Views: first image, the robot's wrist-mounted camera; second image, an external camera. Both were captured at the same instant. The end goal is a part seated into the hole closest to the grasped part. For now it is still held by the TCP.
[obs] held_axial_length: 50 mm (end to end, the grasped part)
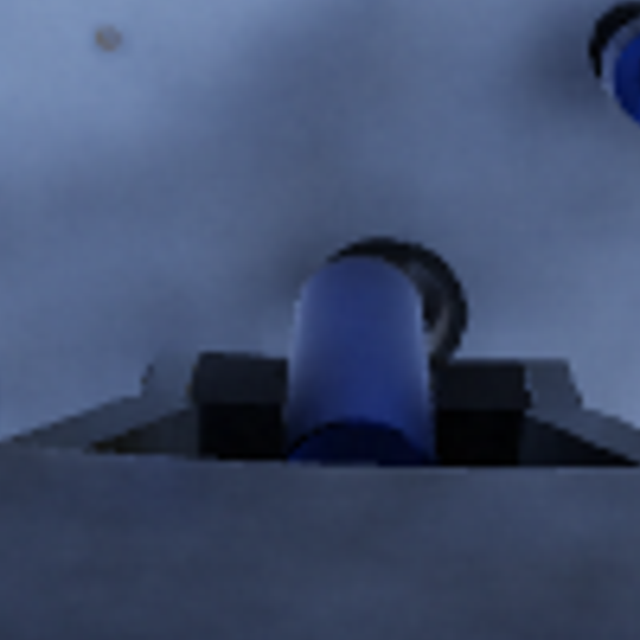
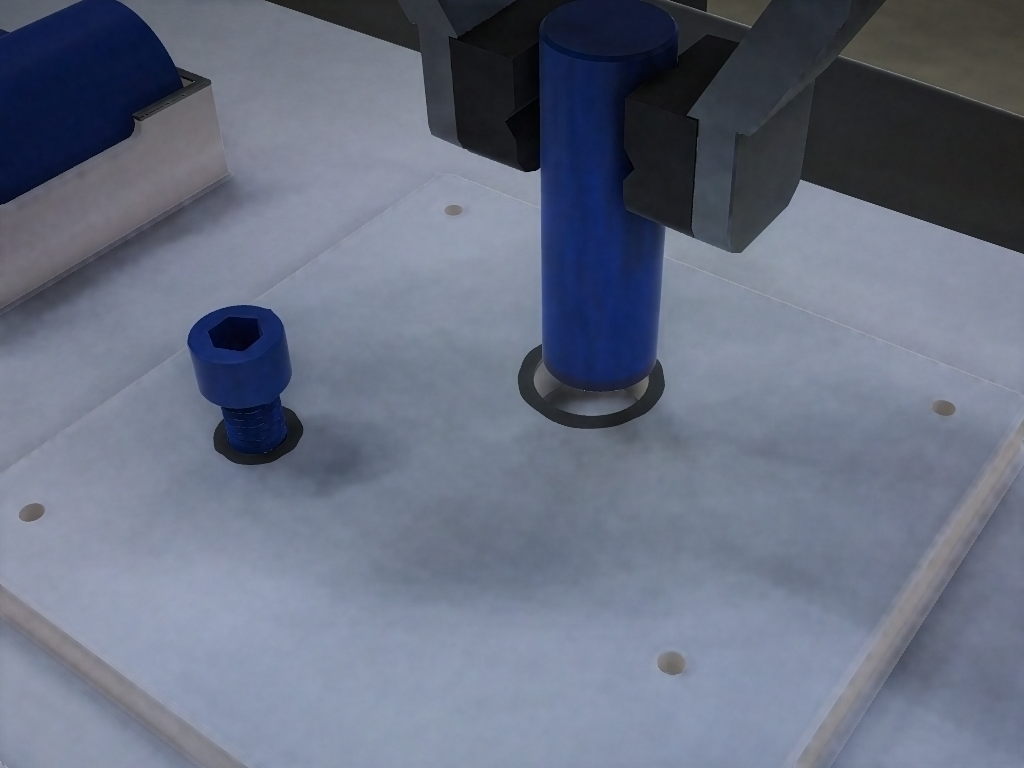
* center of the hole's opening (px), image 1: (386, 315)
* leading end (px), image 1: (358, 312)
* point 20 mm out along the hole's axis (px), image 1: (389, 375)
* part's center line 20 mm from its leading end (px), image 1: (358, 373)
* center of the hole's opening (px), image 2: (590, 377)
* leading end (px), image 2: (599, 356)
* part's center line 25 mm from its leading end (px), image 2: (603, 207)
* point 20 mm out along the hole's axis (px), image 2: (593, 267)
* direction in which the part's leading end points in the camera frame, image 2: [0.02, 0.75, 0.66]
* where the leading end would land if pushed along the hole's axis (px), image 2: (598, 400)
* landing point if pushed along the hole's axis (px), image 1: (358, 289)
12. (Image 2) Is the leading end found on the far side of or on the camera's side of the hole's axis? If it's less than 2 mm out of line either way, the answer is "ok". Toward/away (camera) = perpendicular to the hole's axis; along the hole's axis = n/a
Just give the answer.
camera's side
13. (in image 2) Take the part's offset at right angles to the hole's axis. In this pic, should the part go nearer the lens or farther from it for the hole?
Farther
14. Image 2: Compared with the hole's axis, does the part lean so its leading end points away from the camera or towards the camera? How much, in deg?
1 deg away
